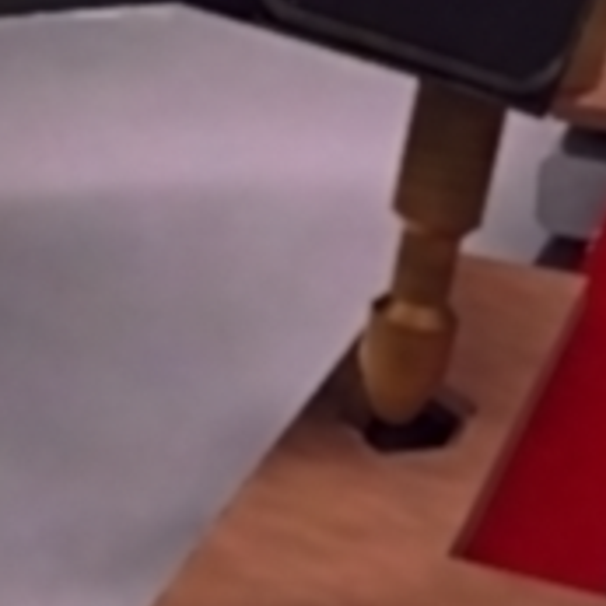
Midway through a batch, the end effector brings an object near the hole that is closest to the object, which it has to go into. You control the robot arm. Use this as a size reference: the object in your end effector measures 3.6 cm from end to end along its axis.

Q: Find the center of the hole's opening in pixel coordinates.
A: [407, 412]
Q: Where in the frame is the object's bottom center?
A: [392, 417]
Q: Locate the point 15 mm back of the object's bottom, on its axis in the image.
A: [438, 205]
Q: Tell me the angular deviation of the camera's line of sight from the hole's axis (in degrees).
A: 53 degrees
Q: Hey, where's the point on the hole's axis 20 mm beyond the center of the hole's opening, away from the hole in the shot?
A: [412, 156]
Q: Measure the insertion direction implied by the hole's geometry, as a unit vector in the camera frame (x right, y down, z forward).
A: [-0.06, 0.83, 0.56]
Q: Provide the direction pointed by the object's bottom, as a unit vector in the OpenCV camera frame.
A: [-0.23, 0.92, 0.32]
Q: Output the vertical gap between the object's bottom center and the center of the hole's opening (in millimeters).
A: 2 mm
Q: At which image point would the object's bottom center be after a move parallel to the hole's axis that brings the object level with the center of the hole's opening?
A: [392, 445]
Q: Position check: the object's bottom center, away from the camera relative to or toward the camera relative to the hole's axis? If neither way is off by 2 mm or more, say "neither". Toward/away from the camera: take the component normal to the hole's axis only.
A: Toward
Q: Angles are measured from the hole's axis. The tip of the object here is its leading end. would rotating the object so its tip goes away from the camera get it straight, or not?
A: yes
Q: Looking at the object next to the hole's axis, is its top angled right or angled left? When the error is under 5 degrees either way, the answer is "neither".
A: Right
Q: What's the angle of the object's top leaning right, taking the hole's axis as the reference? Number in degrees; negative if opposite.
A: 11
